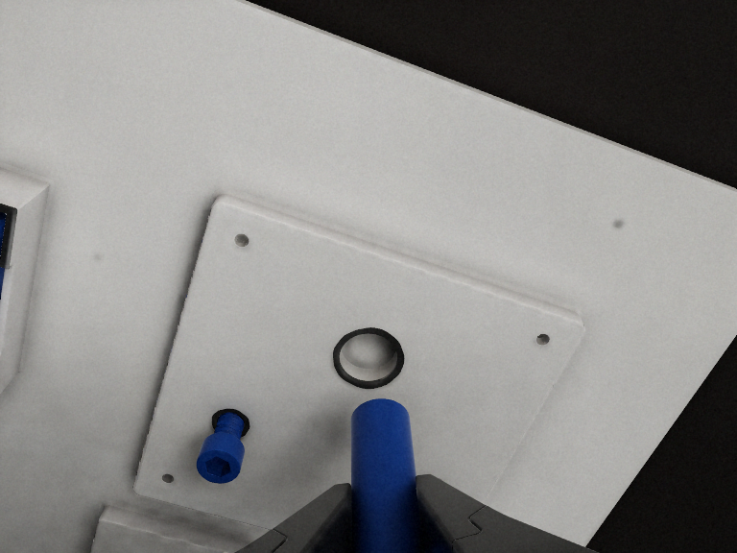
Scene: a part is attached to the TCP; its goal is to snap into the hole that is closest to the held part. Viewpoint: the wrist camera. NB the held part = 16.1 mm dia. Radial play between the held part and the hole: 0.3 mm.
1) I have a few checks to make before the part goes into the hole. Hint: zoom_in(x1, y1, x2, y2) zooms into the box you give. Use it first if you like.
zoom_in(240, 163, 630, 553)
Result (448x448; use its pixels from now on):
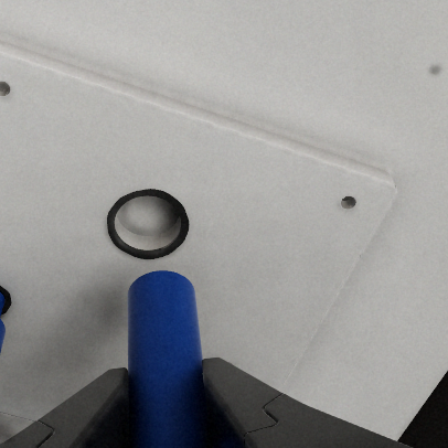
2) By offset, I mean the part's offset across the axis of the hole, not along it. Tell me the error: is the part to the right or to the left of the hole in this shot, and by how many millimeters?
To the right, 3.3 millimeters
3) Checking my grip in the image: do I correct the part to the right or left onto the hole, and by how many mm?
Left, 3.3 mm
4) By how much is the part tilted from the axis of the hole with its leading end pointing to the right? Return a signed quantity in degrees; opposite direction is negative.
-2
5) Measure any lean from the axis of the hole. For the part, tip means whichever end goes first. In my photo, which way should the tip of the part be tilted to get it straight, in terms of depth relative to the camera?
Away from the camera
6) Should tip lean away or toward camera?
away
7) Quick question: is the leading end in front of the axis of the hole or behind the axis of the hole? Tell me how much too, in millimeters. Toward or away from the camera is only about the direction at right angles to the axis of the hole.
6.7 mm behind
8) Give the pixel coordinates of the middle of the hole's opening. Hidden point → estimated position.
[147, 224]
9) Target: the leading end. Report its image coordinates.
[161, 294]
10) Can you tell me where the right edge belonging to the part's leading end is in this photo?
[195, 293]
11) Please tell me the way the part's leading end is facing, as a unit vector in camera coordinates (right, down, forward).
[-0.03, -0.53, 0.85]
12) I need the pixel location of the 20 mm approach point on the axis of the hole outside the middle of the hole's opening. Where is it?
[147, 272]
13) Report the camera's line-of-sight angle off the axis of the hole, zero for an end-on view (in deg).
34
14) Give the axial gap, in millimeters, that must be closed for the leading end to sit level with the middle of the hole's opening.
19.9 mm
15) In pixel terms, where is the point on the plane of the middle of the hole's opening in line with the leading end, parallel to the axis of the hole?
[160, 246]
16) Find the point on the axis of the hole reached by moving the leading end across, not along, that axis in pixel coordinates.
[147, 271]
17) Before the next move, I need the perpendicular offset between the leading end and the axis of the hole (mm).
7.5
